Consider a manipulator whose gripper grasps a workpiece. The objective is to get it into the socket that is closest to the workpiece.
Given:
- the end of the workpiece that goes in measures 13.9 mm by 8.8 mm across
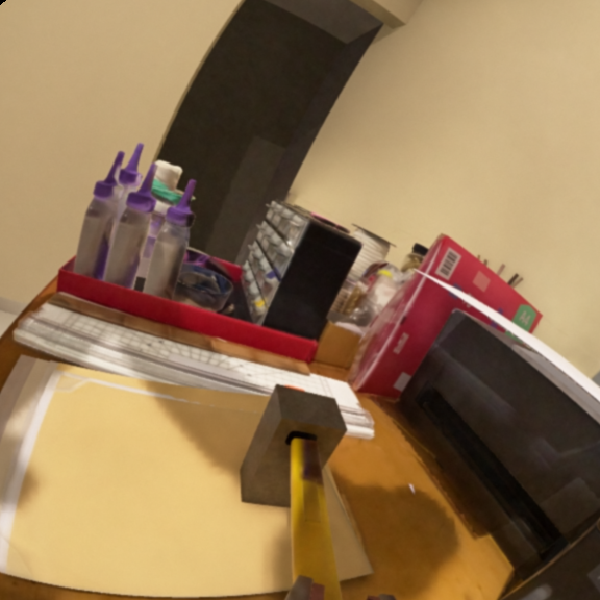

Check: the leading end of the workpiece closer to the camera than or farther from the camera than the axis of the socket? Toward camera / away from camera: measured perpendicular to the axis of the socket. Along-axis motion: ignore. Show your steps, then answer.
Leading end at (303, 444), socket at (301, 439)
Gap along the axis ≈ 1.3 mm
Pushed straight in, it lands at (303, 442)
Its miss has a component of 2.9 px farther from the camera
Scale that way ≈ 1.32 px/mm
Offset = 2.9 / 1.32 = 2.2 mm
Final answer: farther
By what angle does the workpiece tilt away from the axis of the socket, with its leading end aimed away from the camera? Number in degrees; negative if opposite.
14
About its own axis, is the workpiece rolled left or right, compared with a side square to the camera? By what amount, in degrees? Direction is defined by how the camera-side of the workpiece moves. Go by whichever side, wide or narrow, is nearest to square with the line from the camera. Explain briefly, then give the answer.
Across its leading end, its midline runs from (291, 442) to (316, 445)
Square to the camera, that would run from (291, 444) to (316, 443)
So it's rolled about 13° right
Final answer: 13° right
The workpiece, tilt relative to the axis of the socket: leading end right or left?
right
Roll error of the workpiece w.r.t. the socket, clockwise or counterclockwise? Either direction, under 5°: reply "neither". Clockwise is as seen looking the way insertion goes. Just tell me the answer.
counterclockwise
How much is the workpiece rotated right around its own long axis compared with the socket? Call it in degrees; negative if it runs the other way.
-11
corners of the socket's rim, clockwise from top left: (290, 429), (319, 435), (311, 449), (283, 444)
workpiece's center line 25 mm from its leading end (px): (306, 473)
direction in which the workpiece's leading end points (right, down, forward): [-0.12, -0.25, 0.96]
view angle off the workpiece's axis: 33°
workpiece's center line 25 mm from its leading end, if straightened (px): (313, 481)
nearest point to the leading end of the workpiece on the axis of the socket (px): (301, 441)
